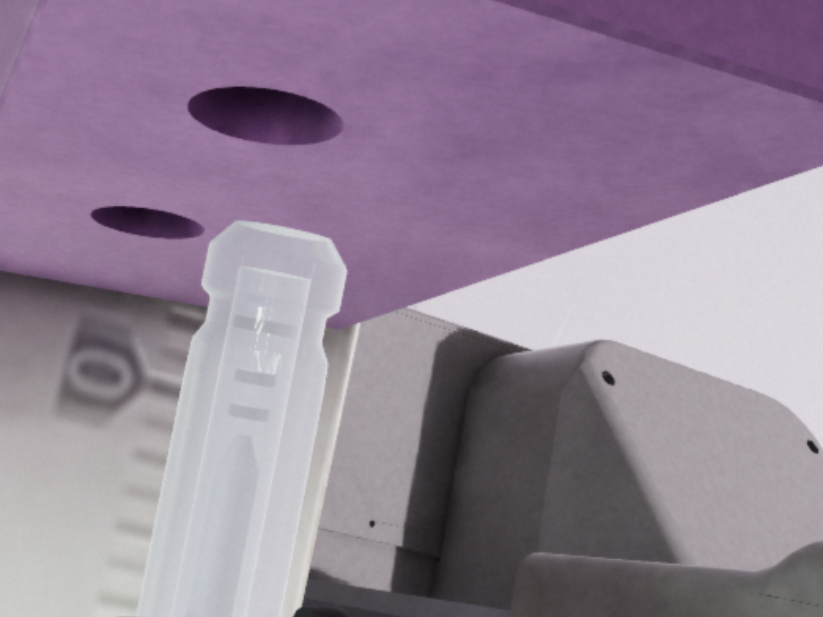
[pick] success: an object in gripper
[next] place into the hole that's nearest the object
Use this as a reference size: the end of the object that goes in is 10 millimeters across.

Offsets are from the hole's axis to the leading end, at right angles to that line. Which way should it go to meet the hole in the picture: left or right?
Left
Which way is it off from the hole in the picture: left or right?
Right
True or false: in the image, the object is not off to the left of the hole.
True
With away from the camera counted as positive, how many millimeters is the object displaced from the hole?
-5.8 mm
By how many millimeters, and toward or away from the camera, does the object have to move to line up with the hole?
5.8 mm away from the camera.
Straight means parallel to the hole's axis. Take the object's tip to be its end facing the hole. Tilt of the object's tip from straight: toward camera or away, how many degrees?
Toward, 10°
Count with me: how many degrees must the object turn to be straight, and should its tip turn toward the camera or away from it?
10 degrees, away from the camera.
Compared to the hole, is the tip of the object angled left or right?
Right.
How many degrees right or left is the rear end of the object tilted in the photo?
4° left.
